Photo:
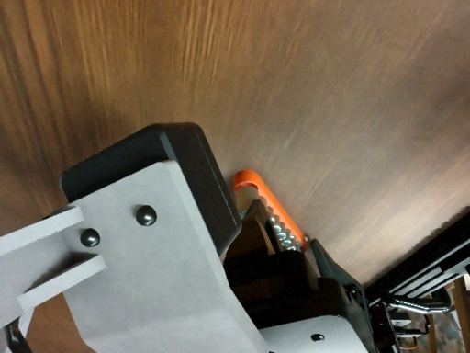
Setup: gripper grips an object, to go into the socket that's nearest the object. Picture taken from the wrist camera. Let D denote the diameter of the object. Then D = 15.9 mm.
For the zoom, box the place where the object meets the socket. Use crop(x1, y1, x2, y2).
crop(190, 140, 290, 240)
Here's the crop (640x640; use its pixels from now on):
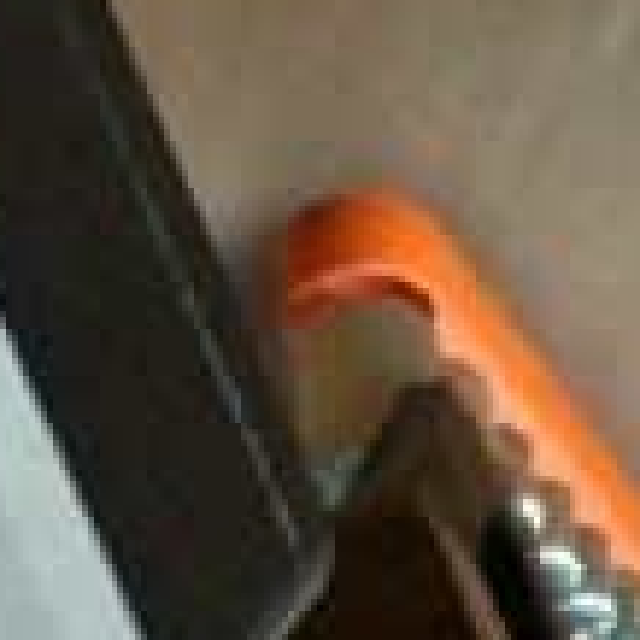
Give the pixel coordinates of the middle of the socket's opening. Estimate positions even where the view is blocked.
(362, 319)
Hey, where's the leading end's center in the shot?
(364, 339)
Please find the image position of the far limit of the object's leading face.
(369, 385)
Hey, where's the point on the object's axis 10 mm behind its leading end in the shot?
(372, 411)
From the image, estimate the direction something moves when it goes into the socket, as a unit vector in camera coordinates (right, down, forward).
[-0.04, -0.74, 0.67]
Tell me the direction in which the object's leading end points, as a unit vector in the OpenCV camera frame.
[-0.05, -0.72, 0.70]
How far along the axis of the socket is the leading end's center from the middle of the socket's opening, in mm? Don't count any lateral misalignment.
2.8 mm
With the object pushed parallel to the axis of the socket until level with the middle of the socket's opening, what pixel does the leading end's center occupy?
(363, 320)
